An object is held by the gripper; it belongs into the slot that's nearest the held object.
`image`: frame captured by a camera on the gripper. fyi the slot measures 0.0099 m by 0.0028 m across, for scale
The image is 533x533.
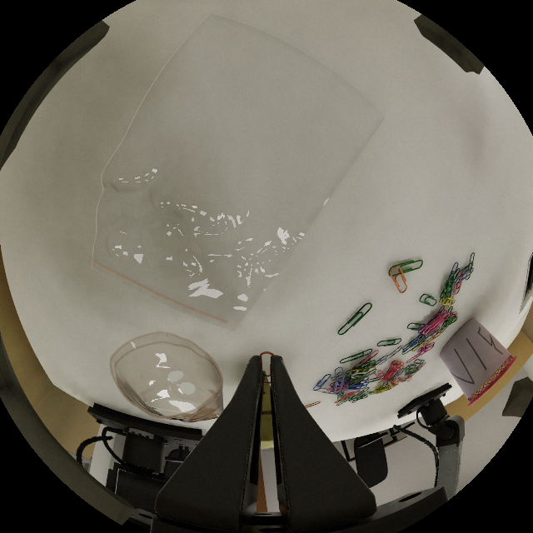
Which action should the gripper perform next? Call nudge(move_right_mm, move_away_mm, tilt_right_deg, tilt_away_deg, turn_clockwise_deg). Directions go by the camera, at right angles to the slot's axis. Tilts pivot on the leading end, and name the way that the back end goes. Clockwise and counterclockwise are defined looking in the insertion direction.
nudge(3.5, -5.3, 7, 2, -10)

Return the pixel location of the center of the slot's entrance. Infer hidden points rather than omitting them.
(264, 412)

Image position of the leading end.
(266, 383)

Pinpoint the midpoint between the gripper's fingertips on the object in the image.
(266, 363)

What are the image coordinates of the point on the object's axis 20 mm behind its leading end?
(266, 365)

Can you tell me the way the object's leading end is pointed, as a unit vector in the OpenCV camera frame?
[0.01, 0.87, 0.49]

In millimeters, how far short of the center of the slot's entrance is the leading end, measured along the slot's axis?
34 mm

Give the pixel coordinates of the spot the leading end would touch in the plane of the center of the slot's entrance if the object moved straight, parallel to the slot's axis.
(261, 405)
